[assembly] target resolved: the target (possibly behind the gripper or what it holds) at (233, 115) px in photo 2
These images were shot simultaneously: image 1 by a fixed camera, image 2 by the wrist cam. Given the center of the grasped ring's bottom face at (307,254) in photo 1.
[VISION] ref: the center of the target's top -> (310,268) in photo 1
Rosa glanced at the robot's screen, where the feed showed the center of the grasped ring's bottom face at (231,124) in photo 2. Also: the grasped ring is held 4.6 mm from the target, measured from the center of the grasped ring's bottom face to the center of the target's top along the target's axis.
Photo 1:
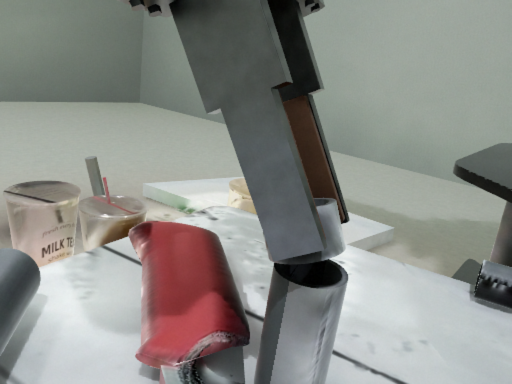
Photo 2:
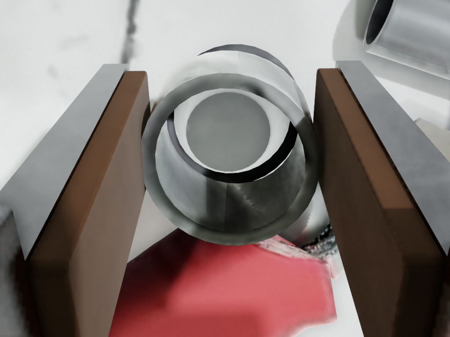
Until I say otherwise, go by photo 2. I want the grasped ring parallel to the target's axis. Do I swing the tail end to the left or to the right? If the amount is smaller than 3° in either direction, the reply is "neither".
right

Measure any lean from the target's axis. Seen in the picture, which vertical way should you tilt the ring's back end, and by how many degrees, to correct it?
Up, 21°

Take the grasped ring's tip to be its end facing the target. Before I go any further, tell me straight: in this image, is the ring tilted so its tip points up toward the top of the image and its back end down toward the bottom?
Yes

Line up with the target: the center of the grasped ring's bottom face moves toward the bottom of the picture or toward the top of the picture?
up

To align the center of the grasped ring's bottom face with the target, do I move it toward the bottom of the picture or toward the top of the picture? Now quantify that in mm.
2 mm up

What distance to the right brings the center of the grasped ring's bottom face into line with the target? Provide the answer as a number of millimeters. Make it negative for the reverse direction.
1

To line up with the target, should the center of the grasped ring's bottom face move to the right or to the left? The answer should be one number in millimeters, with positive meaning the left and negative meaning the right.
-1
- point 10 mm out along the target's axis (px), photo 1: (315,241)
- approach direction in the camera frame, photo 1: [-0.12, 0.95, 0.28]
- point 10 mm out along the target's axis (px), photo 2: (237,109)
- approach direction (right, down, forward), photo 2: [-0.05, -0.01, 1.00]
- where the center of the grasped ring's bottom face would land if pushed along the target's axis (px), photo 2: (230,125)
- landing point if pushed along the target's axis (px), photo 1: (305,266)
